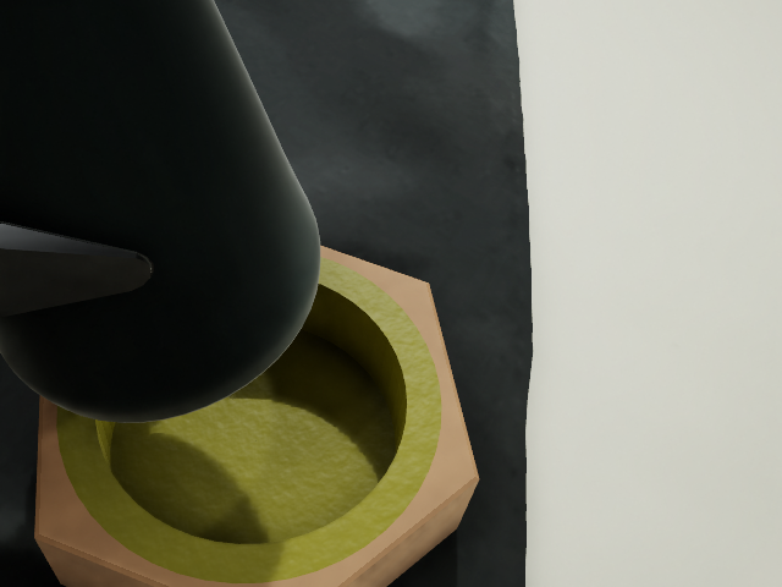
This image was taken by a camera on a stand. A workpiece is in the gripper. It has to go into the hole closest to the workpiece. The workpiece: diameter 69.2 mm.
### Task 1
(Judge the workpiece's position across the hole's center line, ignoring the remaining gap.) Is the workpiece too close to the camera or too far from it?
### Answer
Too far
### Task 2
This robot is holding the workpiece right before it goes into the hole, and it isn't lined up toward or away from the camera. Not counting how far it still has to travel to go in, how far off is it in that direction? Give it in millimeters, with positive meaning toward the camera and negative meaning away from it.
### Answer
-14.1 mm
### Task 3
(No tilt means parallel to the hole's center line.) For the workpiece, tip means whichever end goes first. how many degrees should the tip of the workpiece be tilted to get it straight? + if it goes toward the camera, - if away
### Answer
-8°
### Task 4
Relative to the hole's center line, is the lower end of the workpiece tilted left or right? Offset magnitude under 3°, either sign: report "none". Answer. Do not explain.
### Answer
right
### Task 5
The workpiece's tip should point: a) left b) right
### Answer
a
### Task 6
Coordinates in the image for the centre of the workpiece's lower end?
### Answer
(173, 298)
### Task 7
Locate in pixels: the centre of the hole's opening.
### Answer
(254, 394)
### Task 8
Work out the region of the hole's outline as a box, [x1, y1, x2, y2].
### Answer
[95, 272, 407, 544]
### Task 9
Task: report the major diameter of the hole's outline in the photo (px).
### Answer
312 px
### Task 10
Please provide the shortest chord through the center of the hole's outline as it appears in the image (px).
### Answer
271 px
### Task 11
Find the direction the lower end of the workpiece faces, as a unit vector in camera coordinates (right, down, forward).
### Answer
[0.16, 0.64, 0.75]
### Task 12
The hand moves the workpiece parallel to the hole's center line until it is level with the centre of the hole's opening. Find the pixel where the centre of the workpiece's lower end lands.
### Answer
(181, 349)
